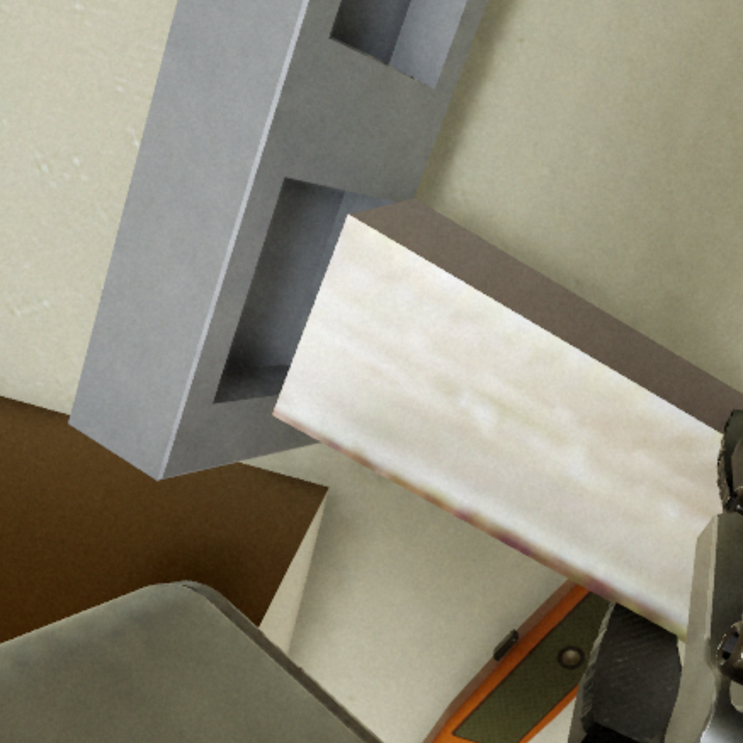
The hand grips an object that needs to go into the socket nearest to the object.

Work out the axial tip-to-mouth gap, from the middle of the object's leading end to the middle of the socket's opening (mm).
9 mm

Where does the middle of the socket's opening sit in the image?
[307, 297]

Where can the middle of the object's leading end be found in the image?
[345, 303]

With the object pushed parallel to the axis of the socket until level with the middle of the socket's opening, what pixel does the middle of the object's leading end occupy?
[310, 282]

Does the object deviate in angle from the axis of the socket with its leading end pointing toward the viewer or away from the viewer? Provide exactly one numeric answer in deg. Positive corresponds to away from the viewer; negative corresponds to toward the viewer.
-14

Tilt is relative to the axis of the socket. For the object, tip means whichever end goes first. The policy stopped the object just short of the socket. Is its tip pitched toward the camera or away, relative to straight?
Its tip is pitched toward the camera.

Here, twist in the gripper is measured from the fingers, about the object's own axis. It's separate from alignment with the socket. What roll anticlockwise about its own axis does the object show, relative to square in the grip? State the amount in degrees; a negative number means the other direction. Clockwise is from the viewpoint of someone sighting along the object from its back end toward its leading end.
-1

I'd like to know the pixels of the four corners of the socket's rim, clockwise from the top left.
[284, 177], [393, 200], [325, 388], [212, 403]

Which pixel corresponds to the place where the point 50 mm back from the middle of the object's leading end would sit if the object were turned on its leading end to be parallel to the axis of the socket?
[539, 417]

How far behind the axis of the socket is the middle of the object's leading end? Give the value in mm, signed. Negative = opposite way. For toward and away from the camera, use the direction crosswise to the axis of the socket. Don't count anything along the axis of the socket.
-2

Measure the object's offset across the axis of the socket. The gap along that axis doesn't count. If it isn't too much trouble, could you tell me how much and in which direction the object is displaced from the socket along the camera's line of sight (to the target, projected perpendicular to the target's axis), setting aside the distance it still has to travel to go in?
2 mm toward the camera

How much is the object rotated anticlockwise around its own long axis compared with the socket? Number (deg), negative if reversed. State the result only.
6

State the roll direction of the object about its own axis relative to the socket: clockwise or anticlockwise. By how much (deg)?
Anticlockwise, 6 deg

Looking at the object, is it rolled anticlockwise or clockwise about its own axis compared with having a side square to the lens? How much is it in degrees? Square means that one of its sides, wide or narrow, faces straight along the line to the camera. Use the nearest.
Anticlockwise, 22 deg

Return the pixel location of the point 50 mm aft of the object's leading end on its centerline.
[548, 419]
